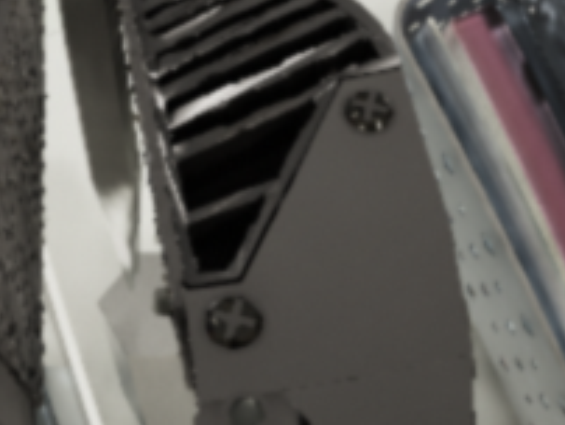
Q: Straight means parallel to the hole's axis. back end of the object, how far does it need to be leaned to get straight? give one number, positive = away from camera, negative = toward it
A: +2°
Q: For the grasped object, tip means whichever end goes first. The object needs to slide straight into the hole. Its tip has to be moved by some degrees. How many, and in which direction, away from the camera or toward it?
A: 2 degrees, toward the camera.
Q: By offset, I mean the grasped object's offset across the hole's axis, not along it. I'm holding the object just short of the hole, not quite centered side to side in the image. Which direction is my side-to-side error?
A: Leftward.
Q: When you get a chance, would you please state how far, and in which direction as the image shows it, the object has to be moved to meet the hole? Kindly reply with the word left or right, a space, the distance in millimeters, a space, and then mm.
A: right 7.1 mm
